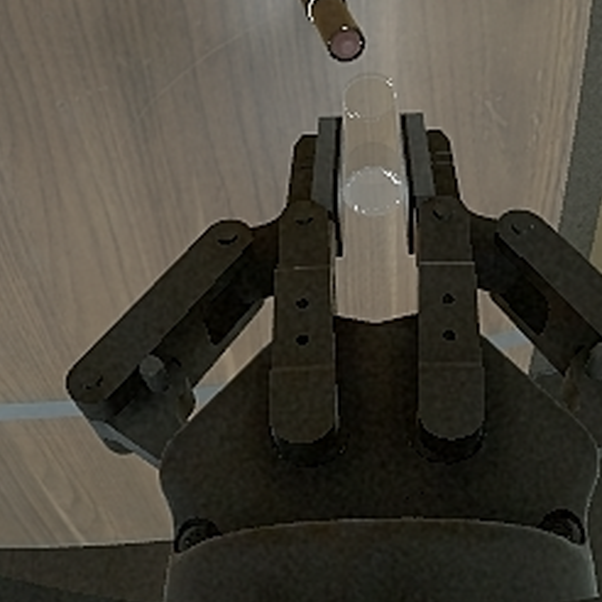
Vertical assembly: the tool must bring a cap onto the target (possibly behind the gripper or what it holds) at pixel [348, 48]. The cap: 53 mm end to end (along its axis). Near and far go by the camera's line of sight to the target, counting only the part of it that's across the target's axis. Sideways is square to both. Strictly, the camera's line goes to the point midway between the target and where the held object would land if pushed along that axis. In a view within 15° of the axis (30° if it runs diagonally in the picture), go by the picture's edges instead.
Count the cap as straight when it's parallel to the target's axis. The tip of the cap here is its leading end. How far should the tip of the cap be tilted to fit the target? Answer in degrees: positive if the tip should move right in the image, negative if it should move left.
-12.7°
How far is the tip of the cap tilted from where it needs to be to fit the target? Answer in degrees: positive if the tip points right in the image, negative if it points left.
+12.7°
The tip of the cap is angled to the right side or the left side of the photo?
It is angled to the right side.
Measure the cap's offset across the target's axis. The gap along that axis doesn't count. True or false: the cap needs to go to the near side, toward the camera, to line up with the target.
True
